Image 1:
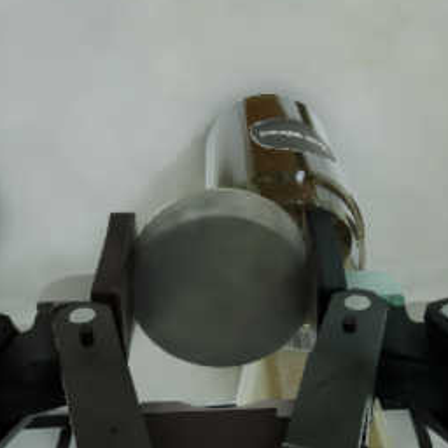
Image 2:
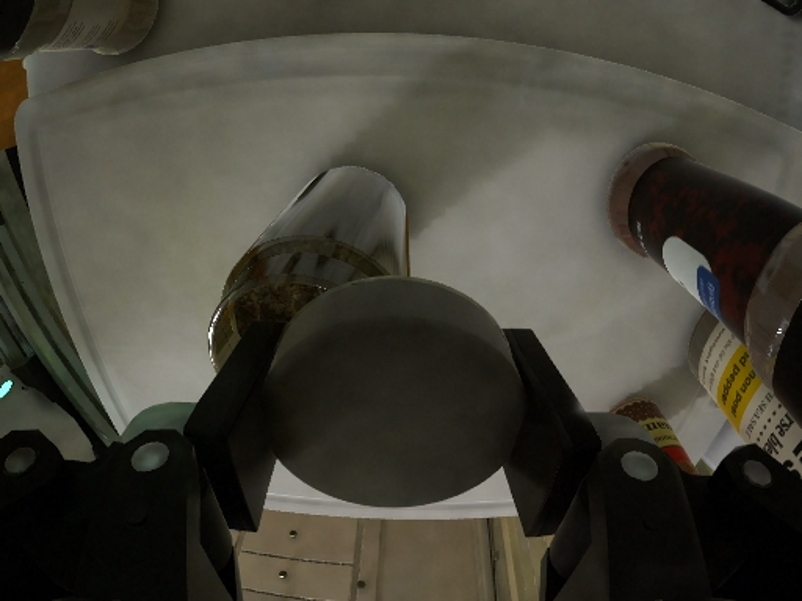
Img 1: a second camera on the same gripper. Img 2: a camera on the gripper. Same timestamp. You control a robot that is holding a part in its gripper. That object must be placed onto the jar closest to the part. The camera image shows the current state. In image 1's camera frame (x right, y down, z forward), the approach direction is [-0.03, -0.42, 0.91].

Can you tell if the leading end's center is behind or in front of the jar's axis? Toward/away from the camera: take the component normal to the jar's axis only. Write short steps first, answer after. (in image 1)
Image 1: leading end at (221,266), jar at (290,263)
Image 2: leading end at (393,384), jar at (300,365)
Let g be the gap along the axis, d the offset away from image 1's camera, and s the offset to the right in image 1
s ≈ -17.9 mm
In image 1 it looks -3.0 mm out along the axis: 0.49 g + 0.87 d + 0.08 s = -3.0
In image 2 it looks -1.9 mm out along the axis: 0.66 g - 0.68 d + 0.32 s = -1.9
Solving: g = 2.5 mm, d = -3.2 mm
Final answer: In front

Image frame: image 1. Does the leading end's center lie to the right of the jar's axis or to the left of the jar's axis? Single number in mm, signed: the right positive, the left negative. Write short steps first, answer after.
Leading end at (221,266), jar at (290,263)
Gap along the axis ≈ 2.5 mm
Pushed straight on, it lands at (220,262)
Its miss has a component of 69.0 px to the left
Scale that way ≈ 3.85 px/mm
Offset = 69.0 / 3.85 = 17.9 mm
Final answer: -17.9

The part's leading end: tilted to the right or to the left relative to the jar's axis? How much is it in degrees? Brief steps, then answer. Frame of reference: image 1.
Leading end at (221,266)
10 mm back along its center line: (221,287)
If it were straight, that would be at (222,286)
The difference has a component of 1.1 px to the left
At about 4.09 px/mm, that's 1.1 / 4.09 = 0.3 mm
Its tail end leans asin(0.3 / 10) = 2° that way, so its leading end points to the right
Final answer: Right, 2°

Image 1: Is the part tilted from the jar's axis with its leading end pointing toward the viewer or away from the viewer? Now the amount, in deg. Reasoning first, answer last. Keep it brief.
If it were straight, the part would be seen about 29° from end-on
It's seen about 31° from end-on
Its tail end leans 31 - 29 = 2° away from the viewer, so its leading end points toward the viewer
Final answer: Toward, 2°
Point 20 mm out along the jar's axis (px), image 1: (299,304)
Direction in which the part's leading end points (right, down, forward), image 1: [-0.01, -0.45, 0.89]
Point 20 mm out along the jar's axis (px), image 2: (275,443)
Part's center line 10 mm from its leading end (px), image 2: (393,421)
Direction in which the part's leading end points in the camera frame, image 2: [-0.02, -0.47, 0.88]
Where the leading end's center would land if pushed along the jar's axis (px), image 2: (393,375)
